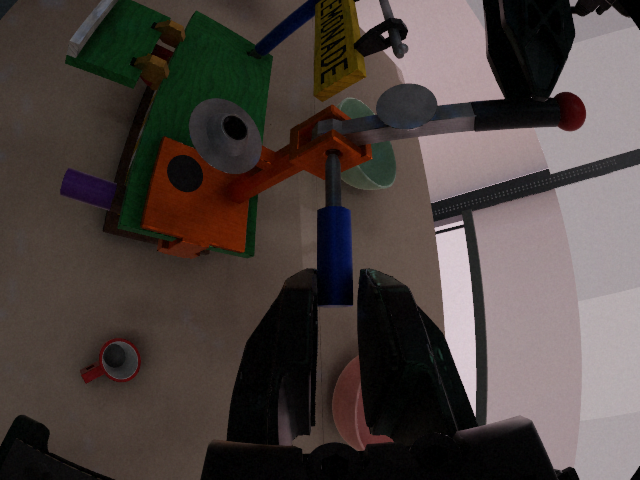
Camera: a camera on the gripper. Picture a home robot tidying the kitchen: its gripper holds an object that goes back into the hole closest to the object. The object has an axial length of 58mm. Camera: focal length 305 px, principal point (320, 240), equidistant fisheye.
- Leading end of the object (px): (332, 155)
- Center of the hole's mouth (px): (333, 154)
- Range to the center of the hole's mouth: 12.8 cm
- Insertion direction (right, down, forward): [0.00, -0.96, 0.29]
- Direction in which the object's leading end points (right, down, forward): [0.00, -0.96, 0.29]
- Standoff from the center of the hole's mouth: 3.7 mm
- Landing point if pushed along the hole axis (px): (332, 148)
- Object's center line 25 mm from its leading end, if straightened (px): (333, 213)

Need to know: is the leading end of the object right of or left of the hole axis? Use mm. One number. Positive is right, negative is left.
-0.2

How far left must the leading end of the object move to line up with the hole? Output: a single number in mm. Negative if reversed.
-0.2

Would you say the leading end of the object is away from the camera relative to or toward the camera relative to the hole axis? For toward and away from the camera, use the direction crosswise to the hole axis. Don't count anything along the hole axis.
Toward

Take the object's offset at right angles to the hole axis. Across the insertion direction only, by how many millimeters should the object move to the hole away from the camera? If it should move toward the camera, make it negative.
+4.7 mm

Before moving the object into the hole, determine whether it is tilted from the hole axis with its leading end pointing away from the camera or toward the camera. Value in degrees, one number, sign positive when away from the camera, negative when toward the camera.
0
